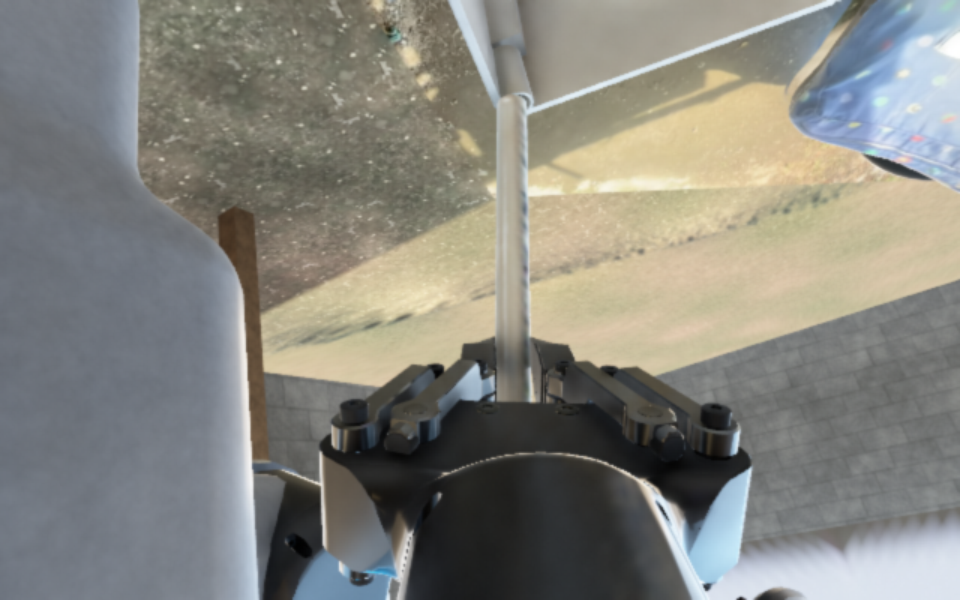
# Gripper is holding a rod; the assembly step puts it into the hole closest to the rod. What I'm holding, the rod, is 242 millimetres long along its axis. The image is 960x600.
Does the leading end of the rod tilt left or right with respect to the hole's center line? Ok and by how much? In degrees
12° right

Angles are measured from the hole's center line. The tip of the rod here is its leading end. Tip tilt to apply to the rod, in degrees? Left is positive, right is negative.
+12°

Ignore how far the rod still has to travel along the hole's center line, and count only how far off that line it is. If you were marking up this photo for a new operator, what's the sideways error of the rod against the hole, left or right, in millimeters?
Left, 1.6 mm

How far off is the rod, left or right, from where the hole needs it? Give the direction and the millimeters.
1.6 mm left

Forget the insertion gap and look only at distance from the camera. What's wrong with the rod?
Too close to the camera.

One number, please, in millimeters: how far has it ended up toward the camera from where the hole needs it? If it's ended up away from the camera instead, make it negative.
+6.2 mm

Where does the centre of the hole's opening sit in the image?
(515, 105)

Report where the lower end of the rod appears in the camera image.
(511, 104)

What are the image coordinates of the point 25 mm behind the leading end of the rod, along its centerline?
(511, 148)

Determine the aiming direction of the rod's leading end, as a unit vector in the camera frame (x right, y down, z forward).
[0.02, -0.93, 0.36]

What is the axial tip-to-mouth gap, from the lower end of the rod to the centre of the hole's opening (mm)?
3.4

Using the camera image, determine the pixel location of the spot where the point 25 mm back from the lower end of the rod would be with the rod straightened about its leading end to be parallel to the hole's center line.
(523, 146)

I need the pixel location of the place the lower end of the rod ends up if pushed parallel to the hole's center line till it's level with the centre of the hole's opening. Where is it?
(510, 98)
